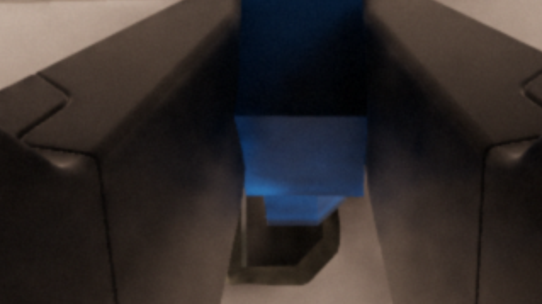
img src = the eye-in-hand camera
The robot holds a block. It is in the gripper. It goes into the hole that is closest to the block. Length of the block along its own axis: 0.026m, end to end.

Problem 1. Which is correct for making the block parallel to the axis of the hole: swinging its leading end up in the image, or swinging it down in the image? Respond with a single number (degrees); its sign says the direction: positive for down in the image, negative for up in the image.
-22.5
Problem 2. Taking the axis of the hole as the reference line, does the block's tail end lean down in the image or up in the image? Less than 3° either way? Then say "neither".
up
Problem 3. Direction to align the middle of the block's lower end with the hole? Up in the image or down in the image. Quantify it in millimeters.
down, 3.0 mm
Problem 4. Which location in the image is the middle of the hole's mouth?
(280, 188)
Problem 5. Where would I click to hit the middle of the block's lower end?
(308, 156)
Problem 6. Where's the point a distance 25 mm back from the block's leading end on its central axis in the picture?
(301, 25)
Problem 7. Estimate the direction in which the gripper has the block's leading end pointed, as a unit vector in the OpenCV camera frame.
[0.05, 0.57, 0.82]
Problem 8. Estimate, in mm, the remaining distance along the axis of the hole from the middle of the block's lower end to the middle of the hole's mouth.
Unclear from nearly end-on: roughly 0 to 10 mm. A side view would help.
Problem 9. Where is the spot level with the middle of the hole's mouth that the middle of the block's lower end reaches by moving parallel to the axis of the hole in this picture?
(309, 163)
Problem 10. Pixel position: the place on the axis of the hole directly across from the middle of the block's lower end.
(278, 182)
